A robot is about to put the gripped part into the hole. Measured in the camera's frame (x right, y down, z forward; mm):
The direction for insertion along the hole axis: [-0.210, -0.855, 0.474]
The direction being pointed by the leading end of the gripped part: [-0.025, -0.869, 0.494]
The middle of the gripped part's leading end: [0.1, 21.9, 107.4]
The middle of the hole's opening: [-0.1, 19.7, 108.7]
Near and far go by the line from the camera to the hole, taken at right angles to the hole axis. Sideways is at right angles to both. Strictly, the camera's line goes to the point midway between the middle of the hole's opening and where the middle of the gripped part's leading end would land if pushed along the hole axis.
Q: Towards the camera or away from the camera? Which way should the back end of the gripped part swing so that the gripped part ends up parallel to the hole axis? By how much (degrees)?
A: 1 deg away
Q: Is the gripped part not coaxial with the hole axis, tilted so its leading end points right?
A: Yes
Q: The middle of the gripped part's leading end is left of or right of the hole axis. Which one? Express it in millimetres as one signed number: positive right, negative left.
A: 0
